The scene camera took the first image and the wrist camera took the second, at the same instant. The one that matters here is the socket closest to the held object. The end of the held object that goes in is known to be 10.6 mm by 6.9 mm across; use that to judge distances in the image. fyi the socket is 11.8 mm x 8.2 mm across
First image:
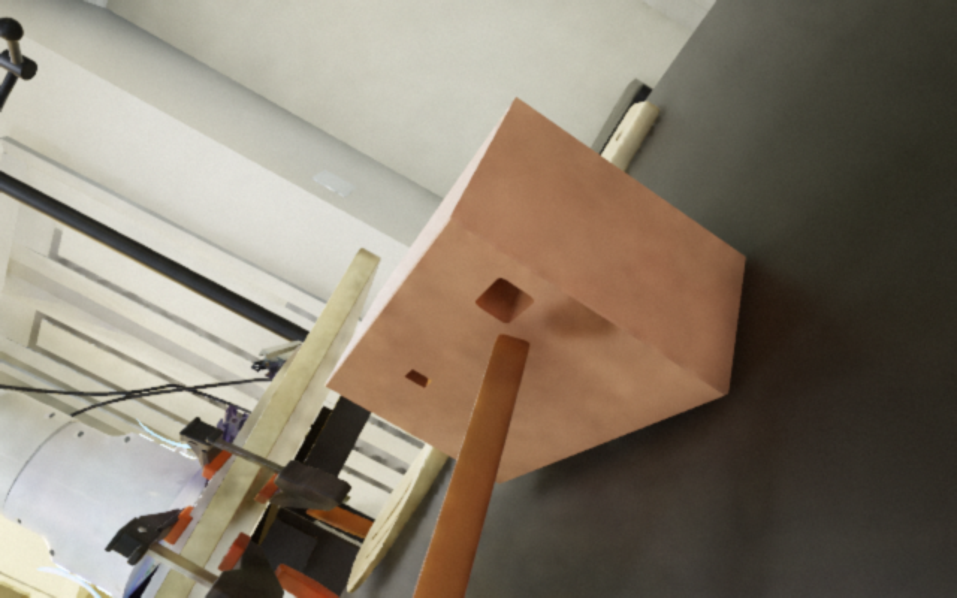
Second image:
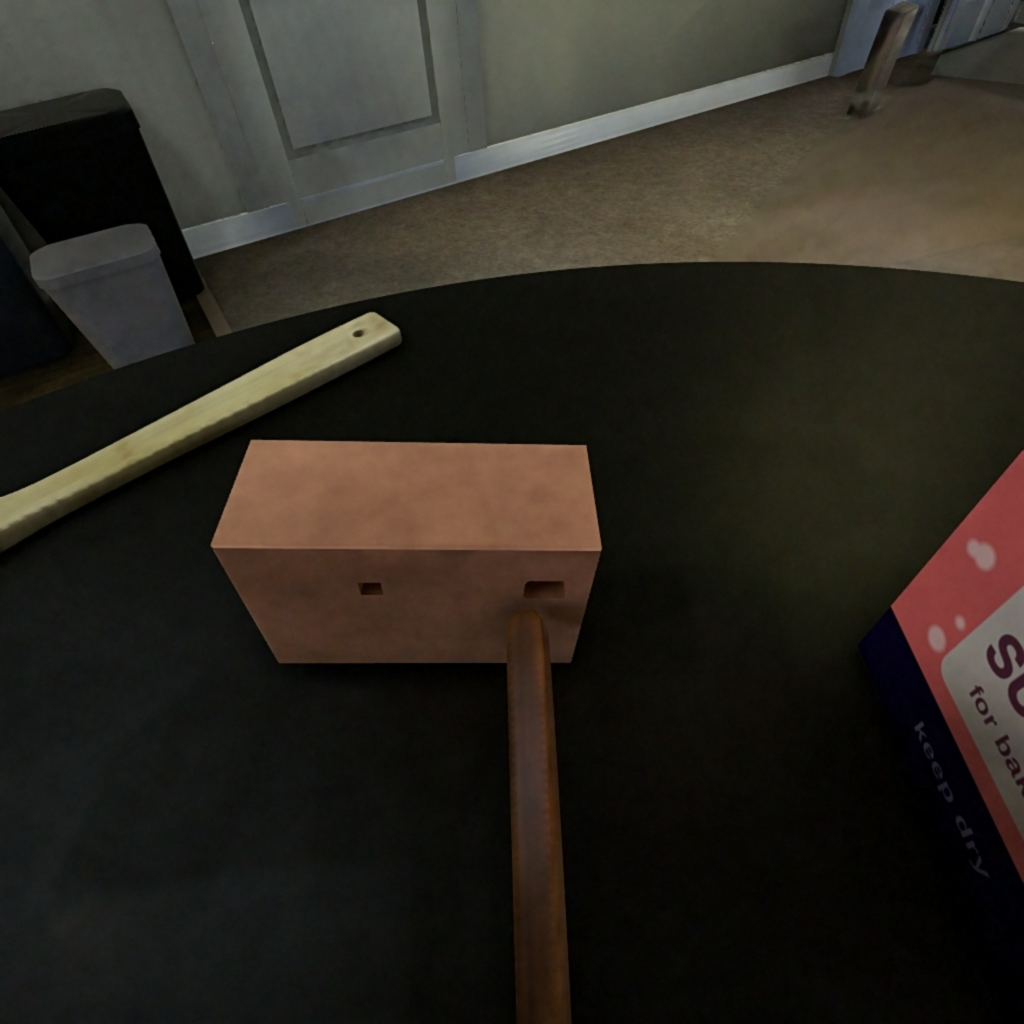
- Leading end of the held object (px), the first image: [513, 344]
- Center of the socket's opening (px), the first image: [503, 301]
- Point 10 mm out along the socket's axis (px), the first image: [485, 343]
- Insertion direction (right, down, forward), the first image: [0.34, -0.74, 0.57]
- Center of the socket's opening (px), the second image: [546, 589]
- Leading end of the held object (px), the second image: [526, 614]
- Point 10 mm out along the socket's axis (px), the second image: [548, 623]
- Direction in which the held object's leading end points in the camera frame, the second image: [-0.03, -0.82, 0.57]
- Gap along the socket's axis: 3.7 mm
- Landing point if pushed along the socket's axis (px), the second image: [525, 602]
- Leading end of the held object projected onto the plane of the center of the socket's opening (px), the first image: [519, 329]
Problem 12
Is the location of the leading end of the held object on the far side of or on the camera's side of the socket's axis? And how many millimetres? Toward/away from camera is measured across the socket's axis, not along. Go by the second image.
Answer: Far side, 5.8 mm
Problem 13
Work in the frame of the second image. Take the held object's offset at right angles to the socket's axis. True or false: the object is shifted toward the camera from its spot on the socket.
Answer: False
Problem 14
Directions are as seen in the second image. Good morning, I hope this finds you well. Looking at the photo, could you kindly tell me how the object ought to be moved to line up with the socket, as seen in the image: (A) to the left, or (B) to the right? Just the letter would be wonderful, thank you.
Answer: B
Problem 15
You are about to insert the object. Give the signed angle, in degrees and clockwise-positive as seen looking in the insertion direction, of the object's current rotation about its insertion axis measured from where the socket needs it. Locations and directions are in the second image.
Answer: -23°
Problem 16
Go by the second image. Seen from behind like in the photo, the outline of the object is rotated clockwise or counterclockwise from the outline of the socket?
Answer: counterclockwise
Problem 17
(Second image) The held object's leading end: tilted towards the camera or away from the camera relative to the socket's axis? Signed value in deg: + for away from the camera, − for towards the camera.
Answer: -5
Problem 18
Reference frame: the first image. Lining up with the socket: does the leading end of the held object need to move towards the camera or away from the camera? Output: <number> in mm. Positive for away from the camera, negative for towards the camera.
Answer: -6.6
